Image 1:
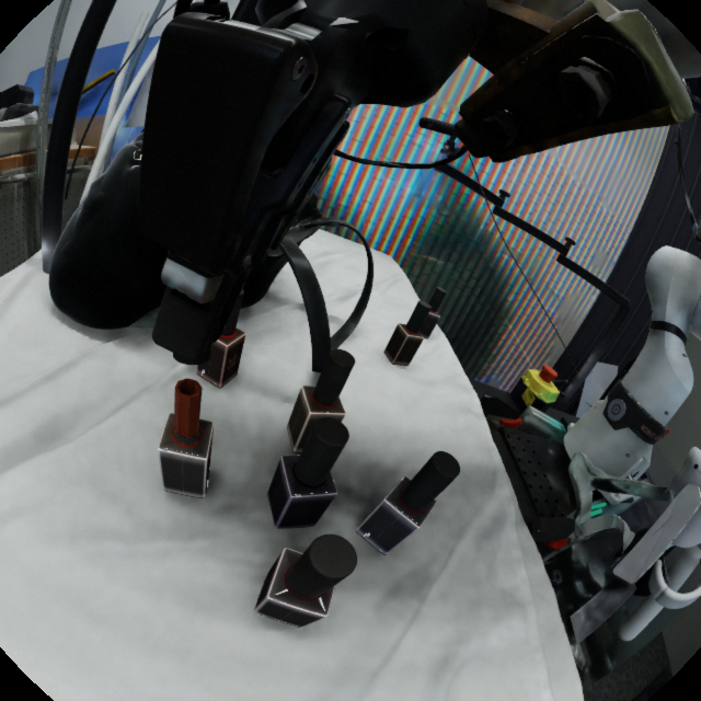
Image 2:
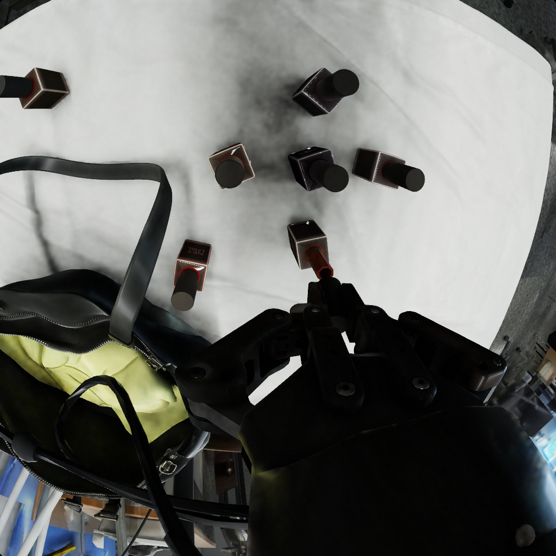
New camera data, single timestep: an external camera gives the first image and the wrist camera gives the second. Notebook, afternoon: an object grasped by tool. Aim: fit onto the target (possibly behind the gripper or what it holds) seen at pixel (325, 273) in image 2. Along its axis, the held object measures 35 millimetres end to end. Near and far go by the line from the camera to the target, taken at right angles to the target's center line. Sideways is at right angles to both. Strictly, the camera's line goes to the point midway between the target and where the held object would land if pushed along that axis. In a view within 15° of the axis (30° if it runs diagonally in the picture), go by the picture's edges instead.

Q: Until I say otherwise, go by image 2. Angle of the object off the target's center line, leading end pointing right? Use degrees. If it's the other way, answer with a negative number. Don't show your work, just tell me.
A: 13
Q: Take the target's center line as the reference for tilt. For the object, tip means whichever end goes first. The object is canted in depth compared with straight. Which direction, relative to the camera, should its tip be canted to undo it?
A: Away from the camera
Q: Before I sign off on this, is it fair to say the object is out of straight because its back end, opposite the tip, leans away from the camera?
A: Yes
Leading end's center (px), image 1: (192, 356)
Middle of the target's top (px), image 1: (188, 387)
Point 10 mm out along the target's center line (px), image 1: (189, 370)
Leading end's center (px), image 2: (328, 286)
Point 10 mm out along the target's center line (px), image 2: (329, 281)
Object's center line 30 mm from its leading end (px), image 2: (333, 320)
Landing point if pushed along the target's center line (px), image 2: (321, 274)
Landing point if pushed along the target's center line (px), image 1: (189, 384)
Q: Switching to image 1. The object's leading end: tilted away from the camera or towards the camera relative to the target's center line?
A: Towards
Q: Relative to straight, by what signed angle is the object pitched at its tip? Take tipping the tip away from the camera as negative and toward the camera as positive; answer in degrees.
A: +12°
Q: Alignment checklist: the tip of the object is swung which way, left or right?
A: right
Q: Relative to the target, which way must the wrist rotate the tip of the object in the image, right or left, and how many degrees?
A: Left, 4 degrees
